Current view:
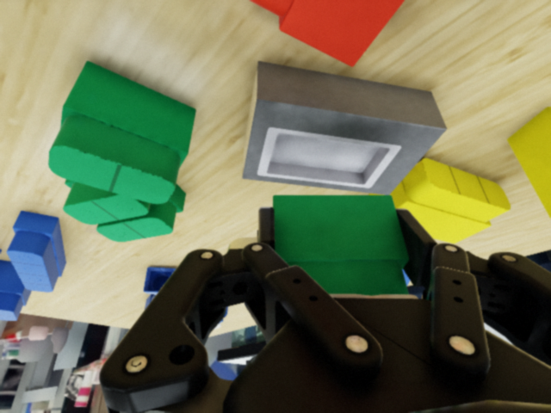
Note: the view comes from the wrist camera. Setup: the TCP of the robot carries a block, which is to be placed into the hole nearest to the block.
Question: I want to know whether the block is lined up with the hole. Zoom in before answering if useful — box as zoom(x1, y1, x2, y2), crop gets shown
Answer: zoom(160, 110, 450, 400)
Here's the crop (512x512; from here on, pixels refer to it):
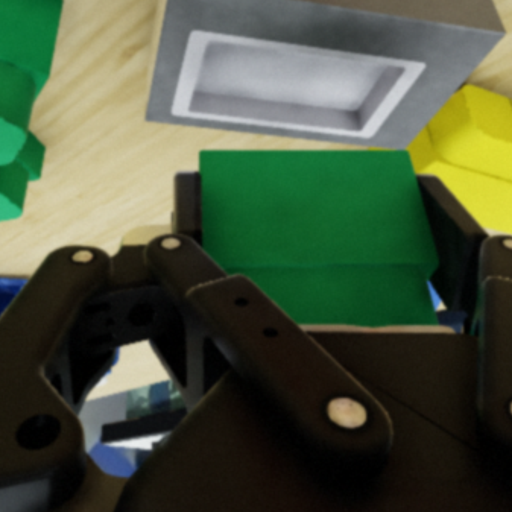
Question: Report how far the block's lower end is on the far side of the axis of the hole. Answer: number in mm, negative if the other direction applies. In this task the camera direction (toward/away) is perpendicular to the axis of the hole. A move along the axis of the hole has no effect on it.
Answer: +2
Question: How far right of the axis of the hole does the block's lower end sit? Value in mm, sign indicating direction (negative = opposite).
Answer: -2
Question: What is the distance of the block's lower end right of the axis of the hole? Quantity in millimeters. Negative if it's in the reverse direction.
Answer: -2
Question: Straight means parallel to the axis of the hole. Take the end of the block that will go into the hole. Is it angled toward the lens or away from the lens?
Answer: Away from the lens
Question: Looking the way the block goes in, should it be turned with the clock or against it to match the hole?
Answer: With it
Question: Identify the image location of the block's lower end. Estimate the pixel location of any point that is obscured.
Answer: (297, 180)
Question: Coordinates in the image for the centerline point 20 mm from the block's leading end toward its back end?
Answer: (304, 234)
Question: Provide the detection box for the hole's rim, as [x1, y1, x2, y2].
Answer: [187, 39, 407, 131]
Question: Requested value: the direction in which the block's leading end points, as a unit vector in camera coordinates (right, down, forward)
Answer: [-0.01, -0.80, 0.60]
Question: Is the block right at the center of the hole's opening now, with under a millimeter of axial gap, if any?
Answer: No
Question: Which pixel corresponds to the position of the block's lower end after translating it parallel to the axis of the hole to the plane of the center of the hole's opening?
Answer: (286, 94)
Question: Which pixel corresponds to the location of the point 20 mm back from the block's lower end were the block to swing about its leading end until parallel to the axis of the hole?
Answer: (303, 236)
